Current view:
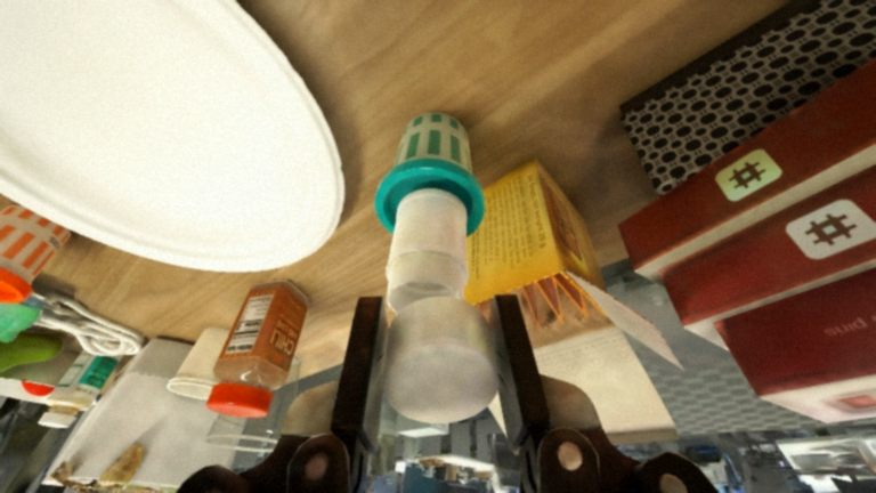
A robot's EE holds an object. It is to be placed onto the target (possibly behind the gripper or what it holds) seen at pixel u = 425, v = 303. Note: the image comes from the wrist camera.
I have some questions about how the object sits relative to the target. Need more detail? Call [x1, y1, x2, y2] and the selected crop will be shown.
[310, 230, 540, 460]
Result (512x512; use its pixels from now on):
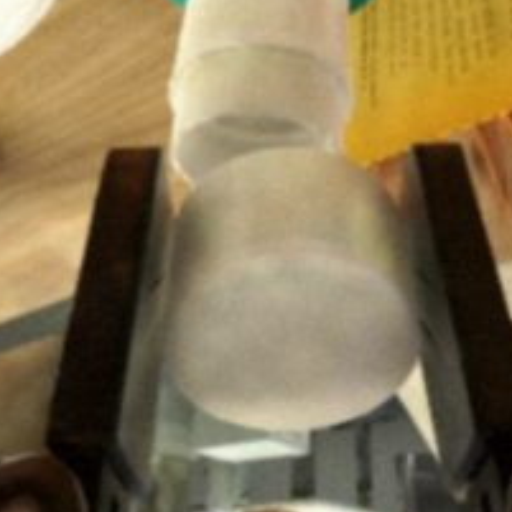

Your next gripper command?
Tilt the object's back end 3° left and 21° to the far side, pivoting on its leading end. Move the object 5.6 mm left and 9.7 mm to the far side. Then push it straight on.
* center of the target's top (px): (256, 161)
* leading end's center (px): (288, 236)
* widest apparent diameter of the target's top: 176 px
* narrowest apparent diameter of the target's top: 89 px
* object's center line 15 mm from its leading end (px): (291, 322)
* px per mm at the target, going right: 5.9
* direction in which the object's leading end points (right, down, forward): [-0.02, -0.50, 0.87]
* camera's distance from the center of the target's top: 12.9 cm
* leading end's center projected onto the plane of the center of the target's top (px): (291, 133)
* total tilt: 21°
